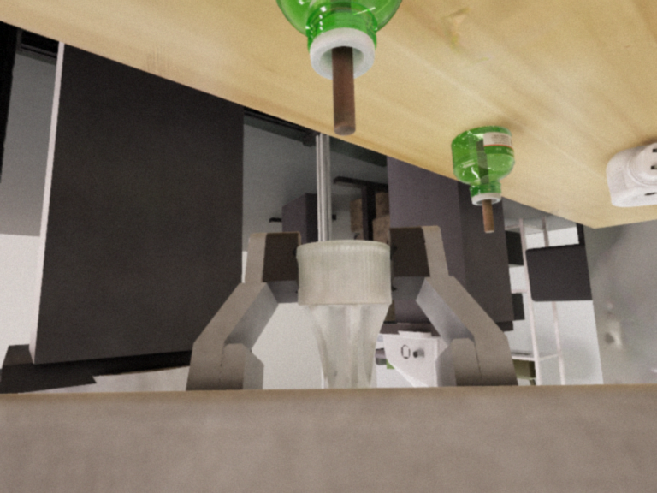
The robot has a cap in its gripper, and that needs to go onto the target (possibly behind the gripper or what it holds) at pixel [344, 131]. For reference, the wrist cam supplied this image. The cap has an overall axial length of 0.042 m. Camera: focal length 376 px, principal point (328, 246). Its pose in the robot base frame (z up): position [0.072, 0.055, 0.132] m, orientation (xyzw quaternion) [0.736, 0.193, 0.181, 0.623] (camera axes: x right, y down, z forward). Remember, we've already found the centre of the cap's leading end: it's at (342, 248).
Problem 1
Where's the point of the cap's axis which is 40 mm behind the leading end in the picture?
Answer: (347, 385)

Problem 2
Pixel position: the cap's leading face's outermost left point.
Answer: (295, 249)

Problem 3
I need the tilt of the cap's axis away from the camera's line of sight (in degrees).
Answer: 81°

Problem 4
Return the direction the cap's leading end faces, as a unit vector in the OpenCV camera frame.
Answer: [-0.03, -0.99, 0.17]

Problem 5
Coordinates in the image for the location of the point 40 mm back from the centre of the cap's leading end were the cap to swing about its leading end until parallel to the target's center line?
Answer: (346, 385)

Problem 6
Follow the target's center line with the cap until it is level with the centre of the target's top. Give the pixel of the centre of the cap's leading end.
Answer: (338, 134)

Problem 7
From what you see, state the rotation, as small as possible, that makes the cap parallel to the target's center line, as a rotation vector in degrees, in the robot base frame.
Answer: [1, 0, 0]

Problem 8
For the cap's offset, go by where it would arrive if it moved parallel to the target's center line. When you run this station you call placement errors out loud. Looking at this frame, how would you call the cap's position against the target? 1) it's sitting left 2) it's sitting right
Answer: 1

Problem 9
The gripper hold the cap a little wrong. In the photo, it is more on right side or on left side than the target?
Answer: Left side

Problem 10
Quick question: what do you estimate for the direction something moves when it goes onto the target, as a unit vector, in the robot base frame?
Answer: [0.00, 0.00, -1.00]

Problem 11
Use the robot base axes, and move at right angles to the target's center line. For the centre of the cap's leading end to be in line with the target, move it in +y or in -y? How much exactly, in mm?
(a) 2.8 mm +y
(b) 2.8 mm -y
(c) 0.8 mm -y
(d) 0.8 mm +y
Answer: a

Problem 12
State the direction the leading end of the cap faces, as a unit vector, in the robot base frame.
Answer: [0.00, -0.01, -1.00]

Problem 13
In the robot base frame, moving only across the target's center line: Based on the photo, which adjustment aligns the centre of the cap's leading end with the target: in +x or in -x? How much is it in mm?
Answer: +x, 0.5 mm

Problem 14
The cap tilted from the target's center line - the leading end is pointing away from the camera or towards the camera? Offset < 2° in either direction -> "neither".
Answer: neither

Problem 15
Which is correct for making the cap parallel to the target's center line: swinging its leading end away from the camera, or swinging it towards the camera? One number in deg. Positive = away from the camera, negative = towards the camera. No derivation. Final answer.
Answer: 0

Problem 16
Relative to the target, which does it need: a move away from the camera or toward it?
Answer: toward

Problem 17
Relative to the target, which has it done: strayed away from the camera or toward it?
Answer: away
